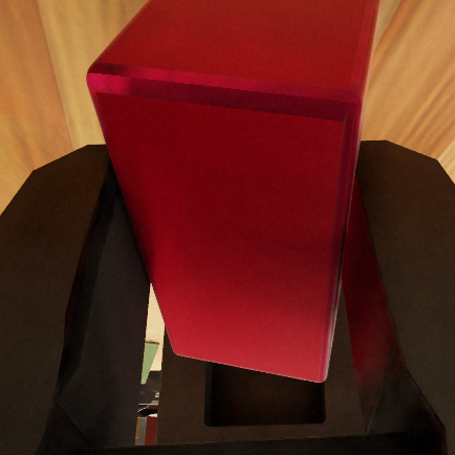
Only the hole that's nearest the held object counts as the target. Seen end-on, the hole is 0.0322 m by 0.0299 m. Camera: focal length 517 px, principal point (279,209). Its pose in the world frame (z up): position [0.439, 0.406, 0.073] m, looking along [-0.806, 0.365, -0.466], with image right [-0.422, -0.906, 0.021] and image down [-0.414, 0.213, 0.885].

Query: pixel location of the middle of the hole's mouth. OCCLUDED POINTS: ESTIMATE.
(264,357)
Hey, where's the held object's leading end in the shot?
(266,301)
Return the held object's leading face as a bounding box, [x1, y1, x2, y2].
[172, 233, 346, 387]
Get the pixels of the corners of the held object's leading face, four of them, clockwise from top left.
(219,233), (346,253), (325,387), (172,357)
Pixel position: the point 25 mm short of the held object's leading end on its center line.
(261,218)
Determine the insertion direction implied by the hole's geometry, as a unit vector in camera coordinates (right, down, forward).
[0.02, 0.47, 0.88]
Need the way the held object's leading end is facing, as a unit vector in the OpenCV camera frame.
[0.01, 0.68, 0.73]
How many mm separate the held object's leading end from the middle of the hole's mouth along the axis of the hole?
Can't tell exactly from nearly end-on: probably 24 to 39 mm. A side view would settle it.
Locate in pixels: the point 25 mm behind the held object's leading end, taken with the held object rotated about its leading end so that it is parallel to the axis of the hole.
(259,252)
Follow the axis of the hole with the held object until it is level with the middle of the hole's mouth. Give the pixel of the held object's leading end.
(271,341)
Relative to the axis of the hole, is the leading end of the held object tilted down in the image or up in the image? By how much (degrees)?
Down, 15°
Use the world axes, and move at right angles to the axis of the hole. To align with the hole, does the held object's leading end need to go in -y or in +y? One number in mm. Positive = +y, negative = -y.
1.7
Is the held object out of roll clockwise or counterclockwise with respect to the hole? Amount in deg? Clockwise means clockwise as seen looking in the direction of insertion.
Clockwise, 13°
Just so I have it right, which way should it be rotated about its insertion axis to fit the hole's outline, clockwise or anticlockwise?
Anticlockwise
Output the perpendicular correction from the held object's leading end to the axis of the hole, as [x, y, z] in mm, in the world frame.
[0.8, 1.7, 4.0]
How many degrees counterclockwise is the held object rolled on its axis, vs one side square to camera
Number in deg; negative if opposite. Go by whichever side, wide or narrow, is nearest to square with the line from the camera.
-15
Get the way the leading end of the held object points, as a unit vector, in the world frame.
[-0.88, 0.40, 0.27]
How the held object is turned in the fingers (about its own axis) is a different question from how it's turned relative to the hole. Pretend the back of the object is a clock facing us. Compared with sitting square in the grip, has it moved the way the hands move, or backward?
It has moved the way the hands move, 15°.
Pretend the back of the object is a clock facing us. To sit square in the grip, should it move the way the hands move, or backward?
It should move backward, 15°.
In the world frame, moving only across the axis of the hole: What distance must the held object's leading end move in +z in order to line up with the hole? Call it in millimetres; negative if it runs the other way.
4.0
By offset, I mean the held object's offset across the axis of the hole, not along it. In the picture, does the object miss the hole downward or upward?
It misses upward in the picture.
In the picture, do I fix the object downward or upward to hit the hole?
Fix it downward in the picture.
